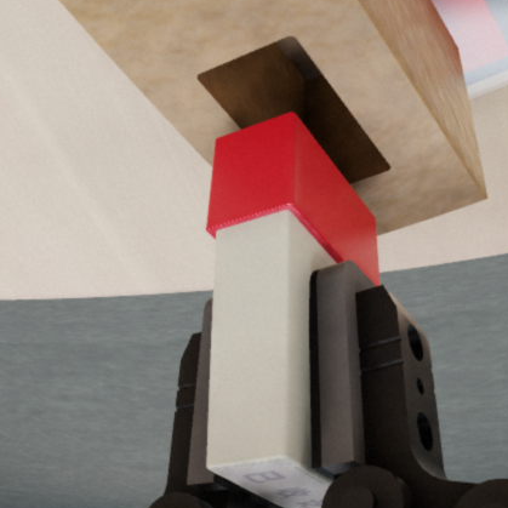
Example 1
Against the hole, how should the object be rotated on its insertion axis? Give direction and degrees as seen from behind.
Anticlockwise 1.8°
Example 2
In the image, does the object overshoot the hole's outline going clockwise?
Yes.
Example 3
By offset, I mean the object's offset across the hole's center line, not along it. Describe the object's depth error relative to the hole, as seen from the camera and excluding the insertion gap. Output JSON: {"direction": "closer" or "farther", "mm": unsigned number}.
{"direction": "farther", "mm": 10.4}
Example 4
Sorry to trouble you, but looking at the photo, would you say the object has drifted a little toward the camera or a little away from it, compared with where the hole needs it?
away
